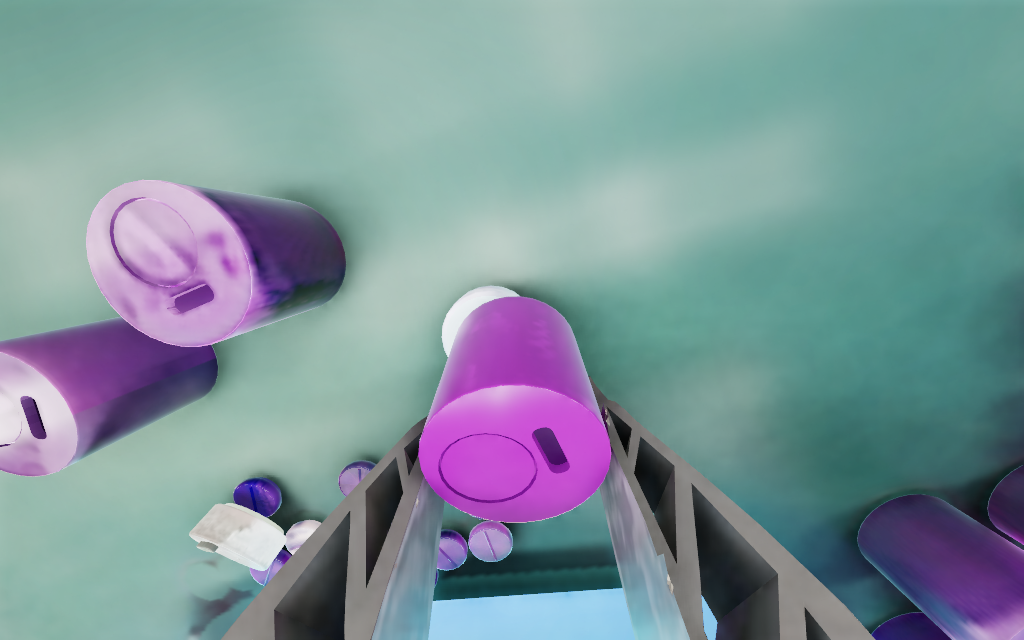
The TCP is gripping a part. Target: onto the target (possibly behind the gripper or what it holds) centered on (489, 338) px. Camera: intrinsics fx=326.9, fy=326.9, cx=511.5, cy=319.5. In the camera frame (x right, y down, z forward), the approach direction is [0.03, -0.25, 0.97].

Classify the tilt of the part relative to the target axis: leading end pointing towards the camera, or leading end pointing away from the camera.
Towards
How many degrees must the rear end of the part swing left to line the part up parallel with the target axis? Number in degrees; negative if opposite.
3
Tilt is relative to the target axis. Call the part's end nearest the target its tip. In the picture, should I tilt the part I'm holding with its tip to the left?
No
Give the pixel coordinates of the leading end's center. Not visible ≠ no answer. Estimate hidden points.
(514, 352)
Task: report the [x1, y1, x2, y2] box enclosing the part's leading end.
[454, 295, 575, 400]
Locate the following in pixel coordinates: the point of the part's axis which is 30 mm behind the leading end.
(514, 462)
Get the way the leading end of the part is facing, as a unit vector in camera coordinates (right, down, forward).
[0.01, -0.43, 0.90]
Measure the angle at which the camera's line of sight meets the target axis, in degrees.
19°
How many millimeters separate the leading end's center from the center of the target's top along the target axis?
5 mm
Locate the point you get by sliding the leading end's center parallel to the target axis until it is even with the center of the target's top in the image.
(515, 345)
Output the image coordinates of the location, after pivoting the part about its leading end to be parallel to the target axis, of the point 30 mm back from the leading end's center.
(510, 428)
